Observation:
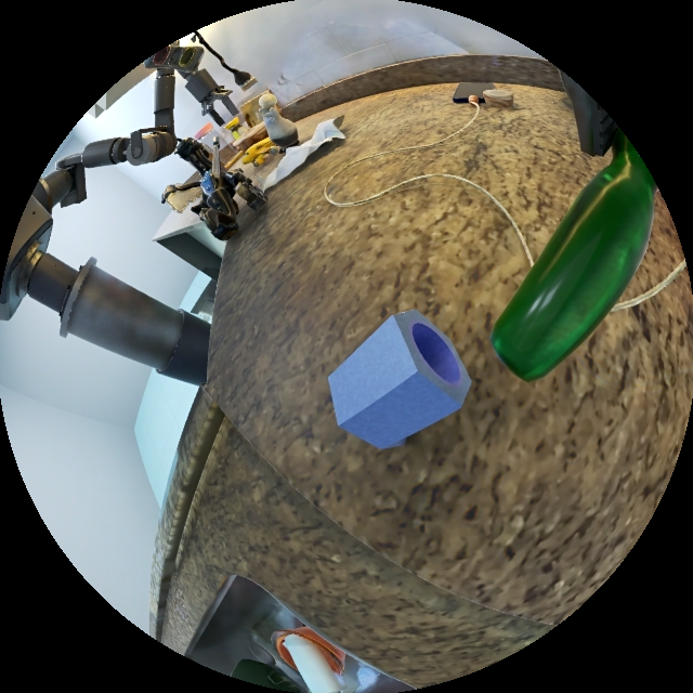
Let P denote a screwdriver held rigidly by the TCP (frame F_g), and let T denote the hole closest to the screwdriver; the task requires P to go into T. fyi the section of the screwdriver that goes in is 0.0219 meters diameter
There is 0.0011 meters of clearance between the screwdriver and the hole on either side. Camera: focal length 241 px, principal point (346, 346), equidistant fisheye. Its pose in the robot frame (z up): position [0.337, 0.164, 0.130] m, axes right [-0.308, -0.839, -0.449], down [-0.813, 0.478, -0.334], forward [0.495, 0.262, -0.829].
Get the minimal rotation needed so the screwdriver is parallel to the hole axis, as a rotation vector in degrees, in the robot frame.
[-1, -4, -9]
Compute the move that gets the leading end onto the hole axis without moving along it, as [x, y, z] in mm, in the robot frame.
[17.4, -3.2, -6.6]
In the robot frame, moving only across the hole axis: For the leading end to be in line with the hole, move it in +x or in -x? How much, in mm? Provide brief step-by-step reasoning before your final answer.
Move down in the image ≈ -14.9 mm, along [-0.97, -0.11, -0.23]
Move away from the camera ≈ 11.5 mm, along [0.26, -0.42, -0.87]
x: -14.9 × -0.97 + 11.5 × 0.26 = 17.4 mm
So: 17.4 mm +x
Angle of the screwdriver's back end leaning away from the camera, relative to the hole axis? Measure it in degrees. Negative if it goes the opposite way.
3
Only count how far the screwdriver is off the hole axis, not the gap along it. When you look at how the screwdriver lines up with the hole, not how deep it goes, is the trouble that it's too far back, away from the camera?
No
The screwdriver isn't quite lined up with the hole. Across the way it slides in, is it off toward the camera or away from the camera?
toward
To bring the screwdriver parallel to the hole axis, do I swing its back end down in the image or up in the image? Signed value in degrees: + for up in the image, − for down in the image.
-9
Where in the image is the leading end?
(506, 364)
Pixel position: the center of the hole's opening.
(437, 351)
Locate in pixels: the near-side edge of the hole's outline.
(423, 357)
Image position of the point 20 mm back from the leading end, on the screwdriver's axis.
(557, 306)
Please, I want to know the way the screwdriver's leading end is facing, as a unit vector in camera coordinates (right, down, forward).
[-0.51, 0.70, 0.50]
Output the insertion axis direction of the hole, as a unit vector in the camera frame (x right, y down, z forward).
[-0.56, 0.58, 0.60]
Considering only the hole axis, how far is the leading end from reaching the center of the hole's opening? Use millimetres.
18.6 mm
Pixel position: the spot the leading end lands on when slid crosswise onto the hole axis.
(480, 316)
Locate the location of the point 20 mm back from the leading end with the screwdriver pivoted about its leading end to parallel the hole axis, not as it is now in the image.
(566, 316)
